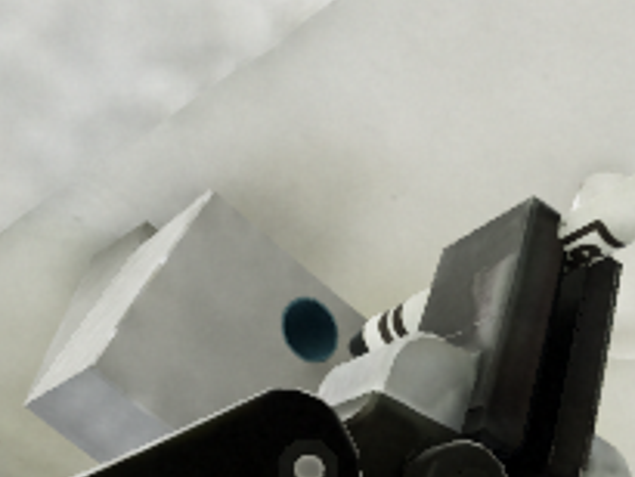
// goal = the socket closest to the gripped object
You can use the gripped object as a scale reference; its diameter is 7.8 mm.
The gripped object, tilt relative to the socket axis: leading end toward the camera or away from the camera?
Away
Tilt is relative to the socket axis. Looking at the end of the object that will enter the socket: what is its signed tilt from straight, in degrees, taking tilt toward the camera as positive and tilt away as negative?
-5°
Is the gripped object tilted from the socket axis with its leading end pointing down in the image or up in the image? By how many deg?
Down, 2°
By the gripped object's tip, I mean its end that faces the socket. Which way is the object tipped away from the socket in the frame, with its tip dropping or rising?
dropping
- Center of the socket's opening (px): [310, 329]
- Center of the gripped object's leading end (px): [356, 348]
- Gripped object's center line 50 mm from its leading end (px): [538, 259]
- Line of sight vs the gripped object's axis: 36°
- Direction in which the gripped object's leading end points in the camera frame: [-0.51, 0.46, 0.72]
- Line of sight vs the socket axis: 38°
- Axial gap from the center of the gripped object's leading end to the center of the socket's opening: 11 mm
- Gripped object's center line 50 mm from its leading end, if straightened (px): [558, 260]
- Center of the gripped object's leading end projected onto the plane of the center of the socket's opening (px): [324, 361]
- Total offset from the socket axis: 7 mm
